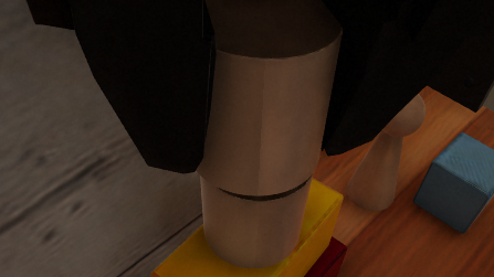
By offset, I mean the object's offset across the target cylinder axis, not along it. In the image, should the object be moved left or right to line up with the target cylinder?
Right
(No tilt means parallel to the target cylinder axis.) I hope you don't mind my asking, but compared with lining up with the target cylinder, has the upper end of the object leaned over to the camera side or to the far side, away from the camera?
Far side
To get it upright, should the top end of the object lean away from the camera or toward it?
toward
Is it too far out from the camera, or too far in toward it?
Too far in toward the camera, 7.3 mm.
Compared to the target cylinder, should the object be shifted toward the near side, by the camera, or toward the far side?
Toward the far side, 7.3 mm.
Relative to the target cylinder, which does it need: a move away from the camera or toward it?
away
